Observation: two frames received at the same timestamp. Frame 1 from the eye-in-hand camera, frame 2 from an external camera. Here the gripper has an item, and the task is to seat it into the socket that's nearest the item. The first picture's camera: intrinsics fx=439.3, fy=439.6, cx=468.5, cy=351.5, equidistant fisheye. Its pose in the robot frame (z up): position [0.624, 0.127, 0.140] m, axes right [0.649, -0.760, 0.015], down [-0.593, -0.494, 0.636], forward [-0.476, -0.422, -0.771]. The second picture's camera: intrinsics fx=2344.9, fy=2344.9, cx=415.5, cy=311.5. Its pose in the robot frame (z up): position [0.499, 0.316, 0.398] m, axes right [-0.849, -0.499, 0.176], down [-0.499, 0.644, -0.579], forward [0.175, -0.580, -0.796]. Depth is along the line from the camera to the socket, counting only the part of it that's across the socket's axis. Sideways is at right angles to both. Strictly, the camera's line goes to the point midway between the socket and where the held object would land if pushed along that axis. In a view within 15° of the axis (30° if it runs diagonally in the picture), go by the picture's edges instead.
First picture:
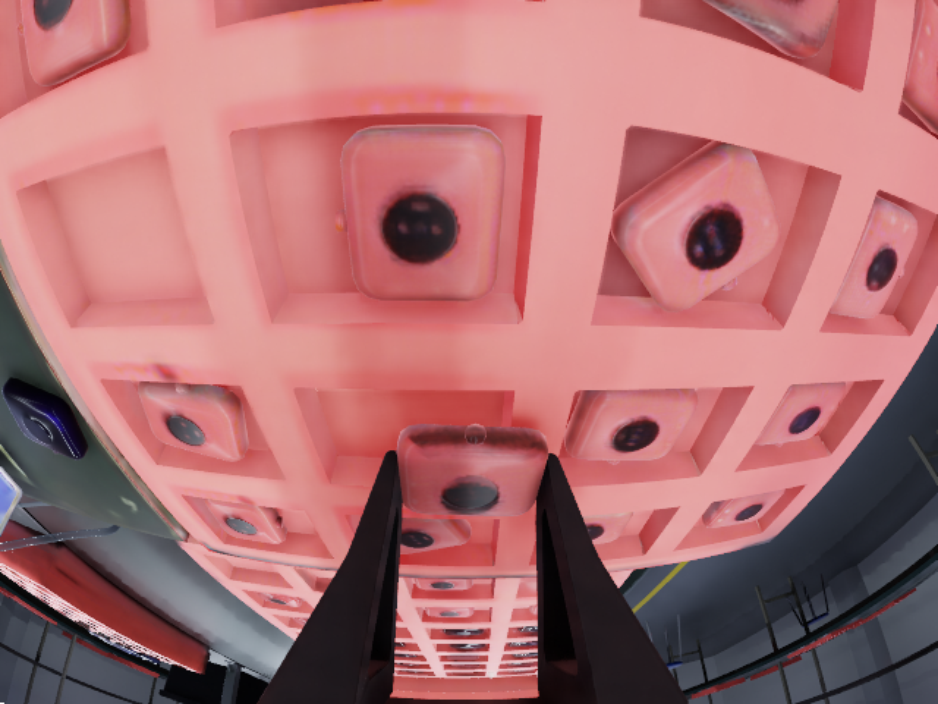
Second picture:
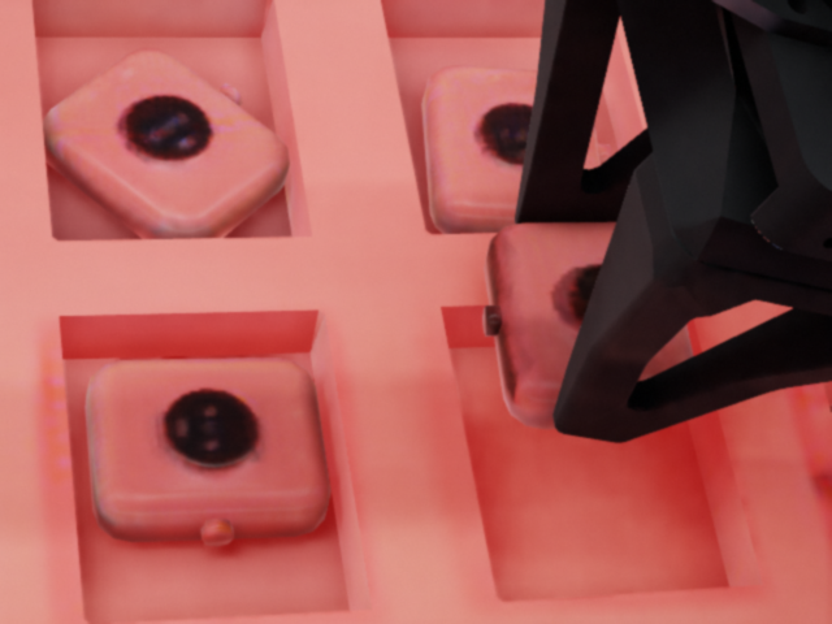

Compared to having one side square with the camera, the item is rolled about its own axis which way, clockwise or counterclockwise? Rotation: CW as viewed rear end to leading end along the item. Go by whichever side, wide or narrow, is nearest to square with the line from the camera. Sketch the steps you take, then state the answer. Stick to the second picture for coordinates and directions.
Across its leading end, its midline runs from [492, 336] to [678, 333]
Square to the camera, that would run from [495, 306] to [677, 363]
So it's rolled about 23° counterclockwise
Answer: counterclockwise

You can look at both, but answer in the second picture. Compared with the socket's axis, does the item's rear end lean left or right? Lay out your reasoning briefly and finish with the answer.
Leading end at [585, 334]
10 mm back along its center line: [596, 303]
If it were straight, that would be at [599, 302]
The difference has a component of 2.6 px left
At about 5.65 px/mm, that's 2.6 / 5.65 = 0.5 mm
Its rear end leans asin(0.5 / 10) = 3° that way, so its leading end points right
Answer: left

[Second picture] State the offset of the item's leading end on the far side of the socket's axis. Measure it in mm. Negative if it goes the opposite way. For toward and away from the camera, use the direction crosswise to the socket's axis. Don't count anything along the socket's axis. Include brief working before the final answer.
The second picture: leading end at [585, 334], socket at [597, 442]
The first picture: leading end at [470, 463], socket at [408, 445]
Let g be the gap along the axis, d the offset away from the second picture's camera, and s the offset to the right in the second picture
s ≈ -9.5 mm
In the second picture it looks 16.9 mm out along the axis: 0.59 g + 0.81 d + 0.02 s = 16.9
In the first picture it looks 18.6 mm across the axis (right is positive): 0.93 d - 0.38 s = 18.6
Solving: g = 6.8 mm, d = 16.1 mm
Answer: 16.1

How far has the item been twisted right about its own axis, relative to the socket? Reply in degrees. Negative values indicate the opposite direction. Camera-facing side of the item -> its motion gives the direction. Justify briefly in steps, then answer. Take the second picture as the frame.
Across its leading end, its midline runs from [492, 336] to [678, 333]
Matched to the socket, that would run from [493, 340] to [677, 329]
So it's rolled about 3° left
Answer: -3

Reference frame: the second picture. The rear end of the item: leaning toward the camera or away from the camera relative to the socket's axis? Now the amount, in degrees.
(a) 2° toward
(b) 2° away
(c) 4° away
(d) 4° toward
a
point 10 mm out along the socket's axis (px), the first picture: [405, 472]
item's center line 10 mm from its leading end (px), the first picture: [470, 491]
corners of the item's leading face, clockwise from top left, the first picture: [397, 419], [550, 425], [529, 497], [402, 494]
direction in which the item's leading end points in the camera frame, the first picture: [-0.01, -0.59, 0.81]
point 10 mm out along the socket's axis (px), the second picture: [611, 412]
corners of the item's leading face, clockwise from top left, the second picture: [478, 244], [659, 242], [697, 429], [507, 434]
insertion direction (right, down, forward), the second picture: [-0.18, 0.58, 0.80]
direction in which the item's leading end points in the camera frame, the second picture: [-0.12, 0.57, 0.81]
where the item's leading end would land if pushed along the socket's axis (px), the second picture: [577, 355]
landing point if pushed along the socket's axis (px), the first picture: [470, 445]
